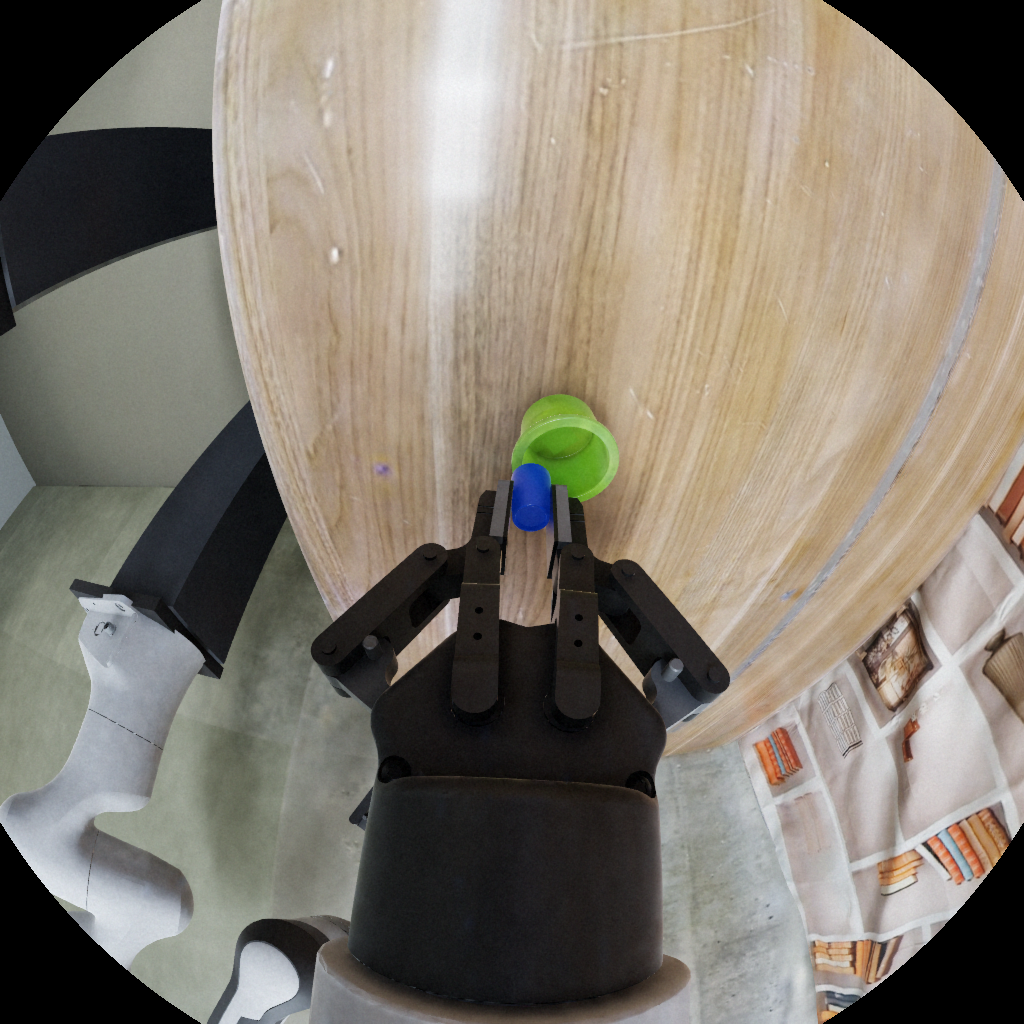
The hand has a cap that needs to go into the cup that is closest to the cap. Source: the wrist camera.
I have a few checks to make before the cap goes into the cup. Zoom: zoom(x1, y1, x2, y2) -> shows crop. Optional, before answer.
zoom(400, 340, 650, 590)
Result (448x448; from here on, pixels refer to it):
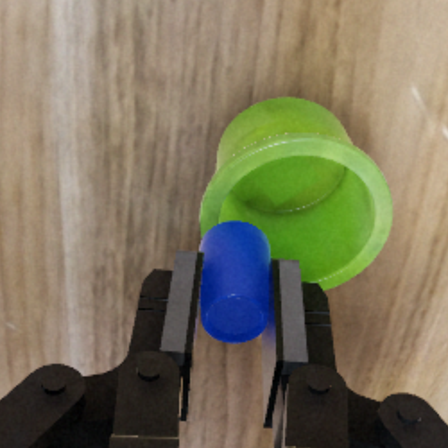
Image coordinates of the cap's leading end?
(234, 248)
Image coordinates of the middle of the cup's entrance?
(298, 224)
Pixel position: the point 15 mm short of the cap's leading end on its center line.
(234, 285)
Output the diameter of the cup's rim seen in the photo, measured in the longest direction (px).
157
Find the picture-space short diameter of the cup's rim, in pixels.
126
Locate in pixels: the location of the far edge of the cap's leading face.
(239, 275)
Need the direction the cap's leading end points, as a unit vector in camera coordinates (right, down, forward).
[0.04, -0.66, 0.75]
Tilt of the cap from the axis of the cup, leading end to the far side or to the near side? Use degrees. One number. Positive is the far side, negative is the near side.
+2
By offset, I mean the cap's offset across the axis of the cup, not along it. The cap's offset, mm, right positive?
-17.4 mm
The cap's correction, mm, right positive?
17.4 mm
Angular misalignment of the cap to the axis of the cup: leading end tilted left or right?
Right
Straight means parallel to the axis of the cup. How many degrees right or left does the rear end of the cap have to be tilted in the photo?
3° right.
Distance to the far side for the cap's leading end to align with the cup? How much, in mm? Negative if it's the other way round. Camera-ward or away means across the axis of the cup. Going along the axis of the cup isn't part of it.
-2.6
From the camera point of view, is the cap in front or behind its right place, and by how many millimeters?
Behind, 2.6 mm
